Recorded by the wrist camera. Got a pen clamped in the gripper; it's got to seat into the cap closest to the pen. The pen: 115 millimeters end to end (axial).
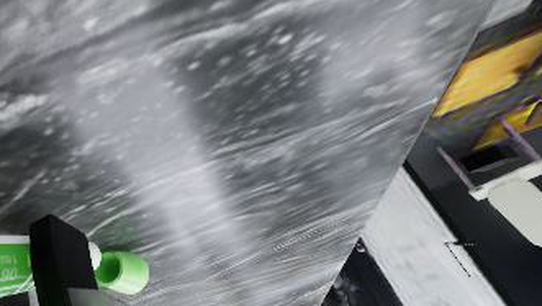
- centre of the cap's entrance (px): (106, 267)
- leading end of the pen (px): (99, 257)
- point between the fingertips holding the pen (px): (25, 247)
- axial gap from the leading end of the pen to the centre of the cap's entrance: 1.3 mm
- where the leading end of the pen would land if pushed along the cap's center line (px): (100, 257)
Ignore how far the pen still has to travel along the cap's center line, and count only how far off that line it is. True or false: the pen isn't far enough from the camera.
False
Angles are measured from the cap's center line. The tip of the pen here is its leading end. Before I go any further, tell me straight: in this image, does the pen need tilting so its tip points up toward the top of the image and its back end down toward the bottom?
No
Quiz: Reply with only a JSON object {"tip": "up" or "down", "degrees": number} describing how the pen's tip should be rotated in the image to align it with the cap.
{"tip": "down", "degrees": 8.3}
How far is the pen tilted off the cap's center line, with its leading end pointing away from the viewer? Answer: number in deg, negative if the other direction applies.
+9.8
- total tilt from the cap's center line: 12.8°
